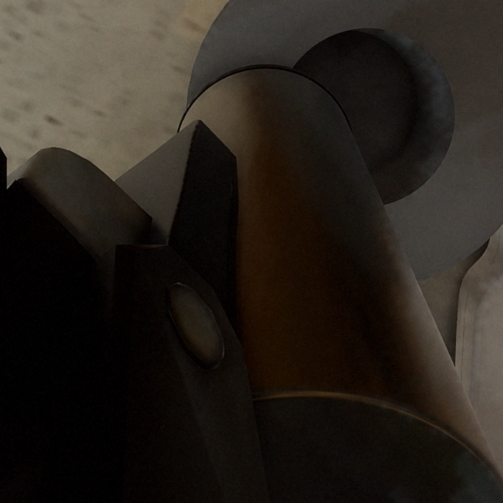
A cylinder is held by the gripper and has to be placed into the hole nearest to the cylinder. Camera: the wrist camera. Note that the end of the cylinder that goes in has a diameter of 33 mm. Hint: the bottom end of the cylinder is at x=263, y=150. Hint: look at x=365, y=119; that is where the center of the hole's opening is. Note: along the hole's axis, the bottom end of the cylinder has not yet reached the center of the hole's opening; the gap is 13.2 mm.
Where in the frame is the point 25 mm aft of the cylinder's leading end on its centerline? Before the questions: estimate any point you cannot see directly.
x=269, y=212
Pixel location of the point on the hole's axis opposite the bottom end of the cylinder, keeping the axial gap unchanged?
x=378, y=127
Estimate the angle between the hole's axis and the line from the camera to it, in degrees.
12
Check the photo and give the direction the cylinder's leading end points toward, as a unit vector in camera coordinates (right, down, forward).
[0.00, -0.32, 0.95]
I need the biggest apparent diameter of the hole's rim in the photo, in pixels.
181
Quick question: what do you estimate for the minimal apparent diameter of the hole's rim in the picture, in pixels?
175
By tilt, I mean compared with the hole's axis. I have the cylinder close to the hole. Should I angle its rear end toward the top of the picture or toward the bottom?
Top
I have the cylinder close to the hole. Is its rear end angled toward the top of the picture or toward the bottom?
Bottom
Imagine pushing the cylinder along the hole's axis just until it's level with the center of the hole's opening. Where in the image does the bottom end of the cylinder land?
x=262, y=139
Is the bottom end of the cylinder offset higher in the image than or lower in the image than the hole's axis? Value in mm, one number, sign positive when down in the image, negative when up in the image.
4.2
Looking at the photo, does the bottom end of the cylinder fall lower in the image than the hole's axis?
Yes
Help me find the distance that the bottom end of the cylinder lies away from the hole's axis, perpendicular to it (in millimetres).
21.5
